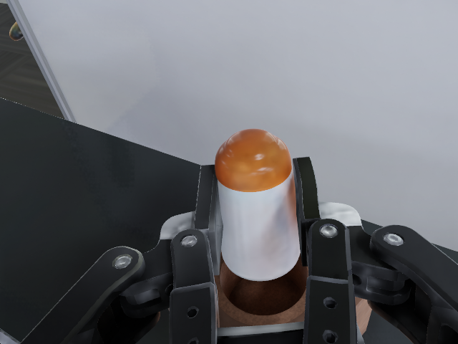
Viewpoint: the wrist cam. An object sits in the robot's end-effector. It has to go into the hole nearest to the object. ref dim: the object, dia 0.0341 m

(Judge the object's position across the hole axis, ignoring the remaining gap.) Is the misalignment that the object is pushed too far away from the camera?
Yes

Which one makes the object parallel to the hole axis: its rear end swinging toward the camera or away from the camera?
toward

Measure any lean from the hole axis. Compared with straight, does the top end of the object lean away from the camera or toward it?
away

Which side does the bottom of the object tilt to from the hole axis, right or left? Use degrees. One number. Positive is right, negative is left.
0
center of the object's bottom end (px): (261, 254)
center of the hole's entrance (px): (263, 273)
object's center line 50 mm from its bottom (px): (252, 160)
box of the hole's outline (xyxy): [219, 237, 307, 315]
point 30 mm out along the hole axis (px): (260, 232)
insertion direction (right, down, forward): [0.10, 0.69, 0.71]
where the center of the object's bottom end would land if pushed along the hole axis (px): (261, 259)
